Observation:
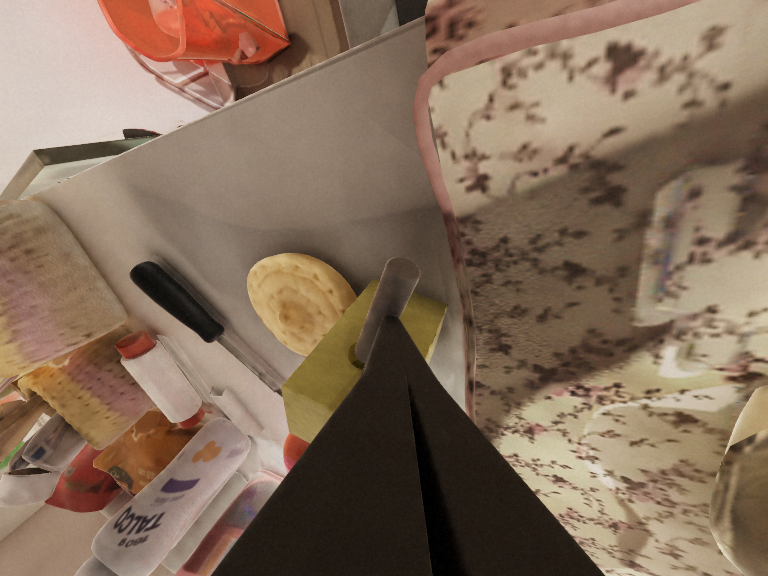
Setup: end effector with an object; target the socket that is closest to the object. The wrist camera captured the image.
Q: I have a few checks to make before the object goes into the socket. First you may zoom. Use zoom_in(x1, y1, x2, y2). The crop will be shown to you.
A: zoom_in(310, 260, 480, 430)
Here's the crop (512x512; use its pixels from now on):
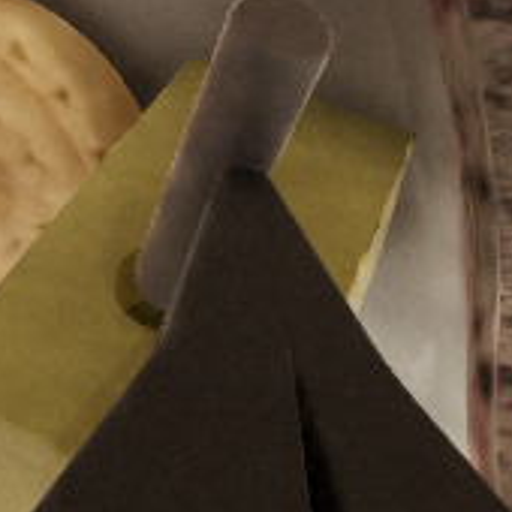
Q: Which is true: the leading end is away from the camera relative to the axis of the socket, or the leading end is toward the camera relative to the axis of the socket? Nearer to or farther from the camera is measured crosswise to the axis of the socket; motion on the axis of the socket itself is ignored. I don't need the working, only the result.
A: Toward
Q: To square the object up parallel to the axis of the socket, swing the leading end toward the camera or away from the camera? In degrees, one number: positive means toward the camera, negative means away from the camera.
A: 7
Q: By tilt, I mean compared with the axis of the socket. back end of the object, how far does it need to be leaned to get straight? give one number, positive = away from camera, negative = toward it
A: +7°
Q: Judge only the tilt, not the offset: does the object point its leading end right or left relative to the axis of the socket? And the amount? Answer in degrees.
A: Left, 10 degrees
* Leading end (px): (171, 283)
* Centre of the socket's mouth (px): (172, 283)
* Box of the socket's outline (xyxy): [113, 240, 231, 332]
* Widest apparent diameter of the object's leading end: 81 px
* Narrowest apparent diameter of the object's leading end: 68 px
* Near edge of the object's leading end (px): (167, 319)
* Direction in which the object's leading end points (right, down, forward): [-0.27, 0.69, 0.67]
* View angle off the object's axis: 35 degrees
